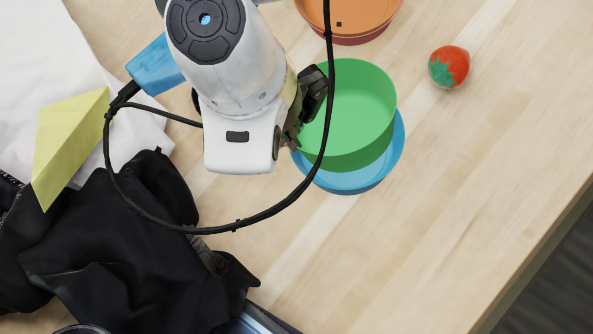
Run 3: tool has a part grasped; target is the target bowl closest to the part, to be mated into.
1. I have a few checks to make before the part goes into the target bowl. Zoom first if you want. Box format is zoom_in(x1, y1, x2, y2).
zoom_in(190, 10, 420, 240)
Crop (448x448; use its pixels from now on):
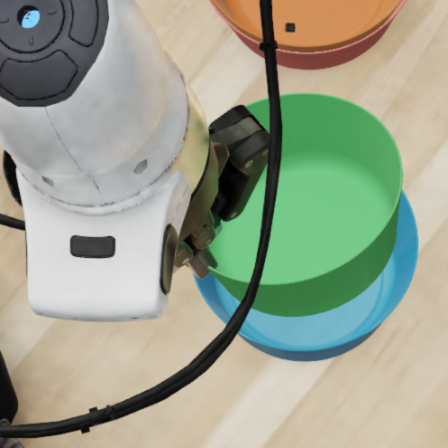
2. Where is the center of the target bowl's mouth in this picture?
(303, 244)
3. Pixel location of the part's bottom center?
(304, 241)
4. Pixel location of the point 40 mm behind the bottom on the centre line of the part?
(289, 195)
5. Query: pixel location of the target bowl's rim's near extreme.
(310, 349)
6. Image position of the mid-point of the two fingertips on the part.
(196, 257)
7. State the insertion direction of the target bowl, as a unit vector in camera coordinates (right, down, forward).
[0.05, 0.36, 0.93]
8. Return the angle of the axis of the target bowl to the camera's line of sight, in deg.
22 deg
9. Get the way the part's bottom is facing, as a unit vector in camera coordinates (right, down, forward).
[0.21, 0.56, 0.80]
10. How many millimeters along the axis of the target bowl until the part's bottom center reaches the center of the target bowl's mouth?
20.9 mm
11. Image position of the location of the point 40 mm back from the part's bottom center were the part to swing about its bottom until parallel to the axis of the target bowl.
(302, 211)
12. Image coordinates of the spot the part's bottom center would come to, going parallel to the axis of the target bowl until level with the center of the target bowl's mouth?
(305, 256)
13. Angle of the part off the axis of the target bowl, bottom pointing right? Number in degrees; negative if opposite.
9
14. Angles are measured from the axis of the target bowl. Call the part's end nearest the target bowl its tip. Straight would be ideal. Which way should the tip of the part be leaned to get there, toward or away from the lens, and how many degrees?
Away from the lens, 14°
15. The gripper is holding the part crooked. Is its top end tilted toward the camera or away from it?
away
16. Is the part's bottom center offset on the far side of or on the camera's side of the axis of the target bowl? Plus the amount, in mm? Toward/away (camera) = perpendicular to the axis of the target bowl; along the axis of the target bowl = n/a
Camera's side, 7.1 mm
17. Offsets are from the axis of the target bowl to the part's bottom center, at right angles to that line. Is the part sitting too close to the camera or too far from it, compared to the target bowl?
Too close
